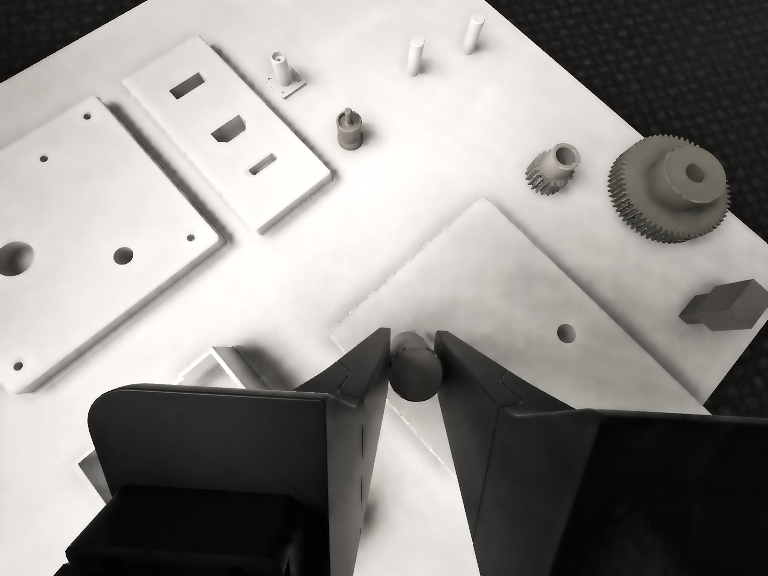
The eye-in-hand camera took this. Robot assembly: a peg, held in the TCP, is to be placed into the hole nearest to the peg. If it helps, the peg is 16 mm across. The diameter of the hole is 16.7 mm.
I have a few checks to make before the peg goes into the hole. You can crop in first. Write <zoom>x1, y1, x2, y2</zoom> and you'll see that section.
<zoom>360, 310, 460, 410</zoom>
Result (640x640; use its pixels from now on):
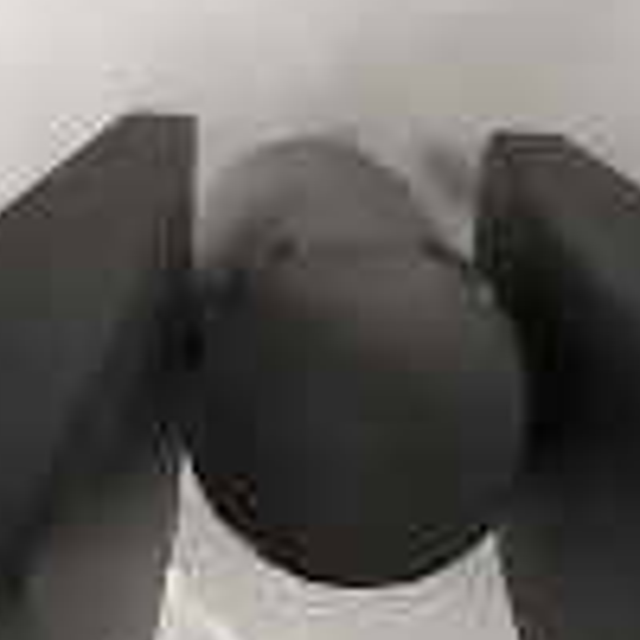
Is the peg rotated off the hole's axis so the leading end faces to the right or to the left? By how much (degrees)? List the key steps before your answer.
Leading end at [305, 253]
30 mm back along its center line: [332, 331]
If it were straight, that would be at [375, 248]
The difference has a component of 43.5 px to the left
At about 18.19 px/mm, that's 43.5 / 18.19 = 2.4 mm
Its back end leans asin(2.4 / 30) = 5° that way, so its leading end points to the right
So: 5° right
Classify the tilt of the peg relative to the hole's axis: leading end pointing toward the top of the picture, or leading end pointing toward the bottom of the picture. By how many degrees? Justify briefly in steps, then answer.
Leading end at [305, 253]
30 mm back along its center line: [332, 331]
If it were straight, that would be at [375, 248]
The difference has a component of 83.4 px toward the bottom of the picture
At about 18.75 px/mm, that's 83.4 / 18.75 = 4.4 mm
Its back end leans asin(4.4 / 30) = 8° that way, so its leading end points toward the top of the picture
So: 8° up
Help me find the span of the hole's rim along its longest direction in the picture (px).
242
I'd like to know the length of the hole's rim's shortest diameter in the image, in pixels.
232
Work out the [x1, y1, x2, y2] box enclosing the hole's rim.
[230, 131, 463, 371]
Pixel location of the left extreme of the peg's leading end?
[190, 251]
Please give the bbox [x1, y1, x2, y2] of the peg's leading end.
[191, 138, 420, 368]
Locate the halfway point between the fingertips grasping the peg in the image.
[309, 212]
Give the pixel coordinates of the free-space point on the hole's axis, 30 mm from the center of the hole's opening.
[426, 244]
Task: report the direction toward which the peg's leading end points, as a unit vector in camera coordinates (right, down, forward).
[0.03, 0.06, 1.00]
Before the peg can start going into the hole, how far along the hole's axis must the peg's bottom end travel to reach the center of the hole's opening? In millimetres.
Can't tell exactly when looking along the axis: roughly 0 to 7 mm. A side view would help.
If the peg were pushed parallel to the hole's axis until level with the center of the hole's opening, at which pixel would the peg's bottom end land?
[300, 253]
